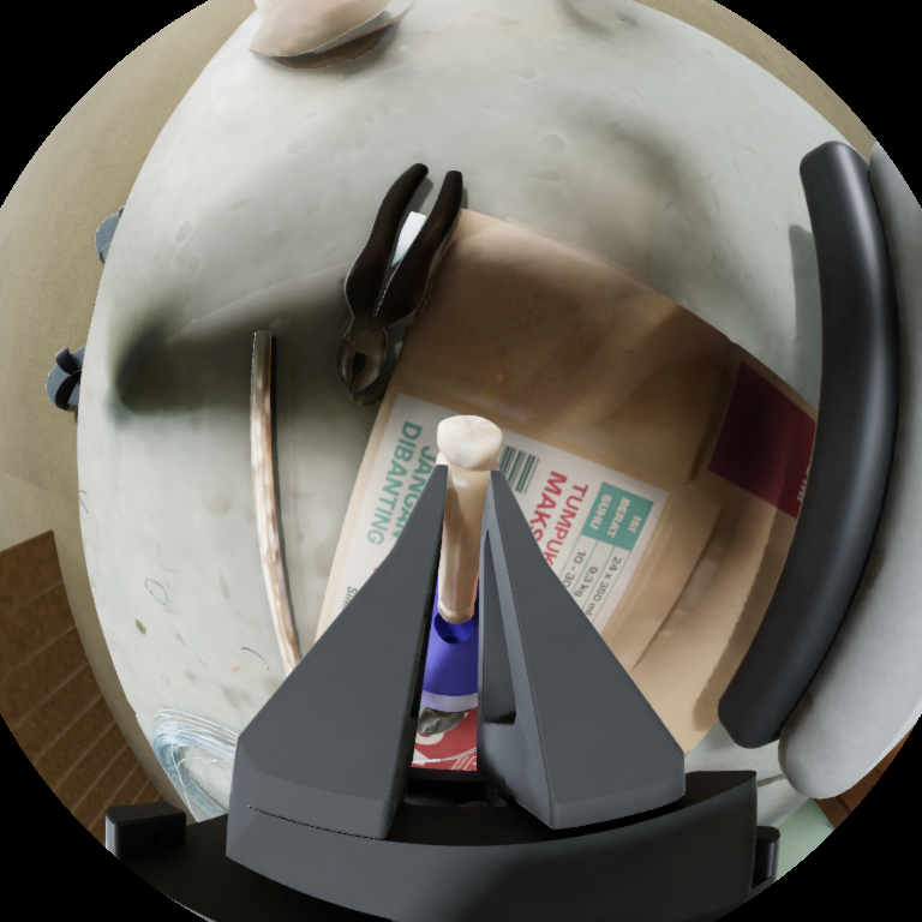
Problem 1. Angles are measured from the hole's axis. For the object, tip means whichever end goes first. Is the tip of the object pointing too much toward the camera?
Yes
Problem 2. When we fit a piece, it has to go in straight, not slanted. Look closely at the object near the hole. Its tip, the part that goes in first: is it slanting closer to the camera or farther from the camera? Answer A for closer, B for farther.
A
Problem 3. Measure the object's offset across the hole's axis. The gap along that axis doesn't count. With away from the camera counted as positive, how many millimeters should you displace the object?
-5.1 mm
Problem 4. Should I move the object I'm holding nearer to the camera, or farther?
I should move it nearer.
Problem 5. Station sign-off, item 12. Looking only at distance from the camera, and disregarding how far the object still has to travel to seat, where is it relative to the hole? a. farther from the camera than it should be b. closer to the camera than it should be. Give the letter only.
a
